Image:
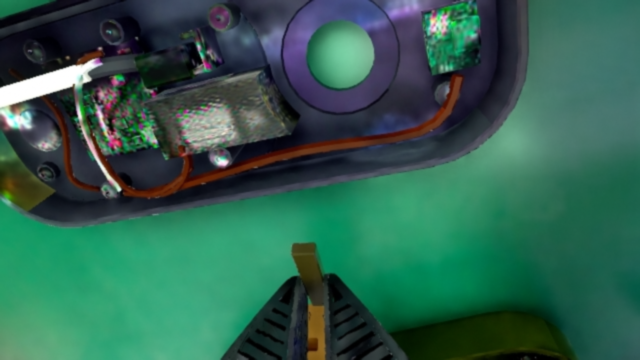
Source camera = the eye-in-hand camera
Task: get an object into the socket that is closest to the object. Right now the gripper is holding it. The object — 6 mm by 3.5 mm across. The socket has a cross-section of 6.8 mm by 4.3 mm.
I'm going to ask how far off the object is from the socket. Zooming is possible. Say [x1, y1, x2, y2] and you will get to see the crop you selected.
[250, 220, 390, 360]
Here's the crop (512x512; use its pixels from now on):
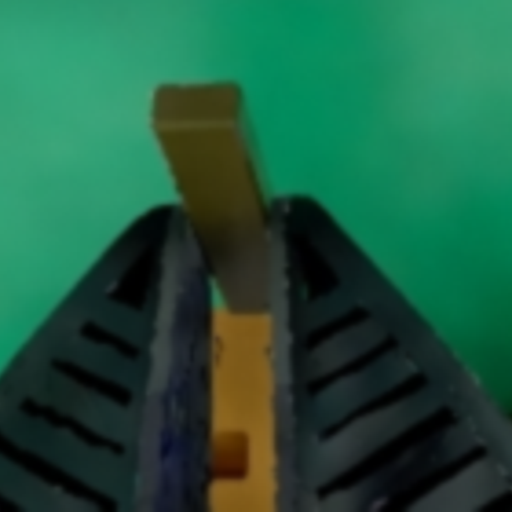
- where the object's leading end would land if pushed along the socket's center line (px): (292, 369)

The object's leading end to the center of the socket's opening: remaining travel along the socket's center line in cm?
Unclear when looking along the axis: probably 1.40 to 3.00 cm. A side view would help.
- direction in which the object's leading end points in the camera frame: [0.16, 0.65, 0.74]

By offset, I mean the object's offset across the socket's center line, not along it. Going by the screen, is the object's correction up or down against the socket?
The correction is down on the screen.

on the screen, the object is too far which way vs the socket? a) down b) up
b
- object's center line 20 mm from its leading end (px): (220, 176)

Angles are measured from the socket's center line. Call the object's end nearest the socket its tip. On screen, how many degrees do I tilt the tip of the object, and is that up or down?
7°, up
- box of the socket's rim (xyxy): [174, 430, 249, 480]
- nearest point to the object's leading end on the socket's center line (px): (168, 393)
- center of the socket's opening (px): (211, 455)

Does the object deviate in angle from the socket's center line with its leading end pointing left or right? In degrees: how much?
right, 2 deg

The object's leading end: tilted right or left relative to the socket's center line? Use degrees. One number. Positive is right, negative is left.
+2
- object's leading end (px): (263, 295)

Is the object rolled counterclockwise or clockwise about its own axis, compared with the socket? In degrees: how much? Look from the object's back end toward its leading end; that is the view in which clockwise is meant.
0 deg
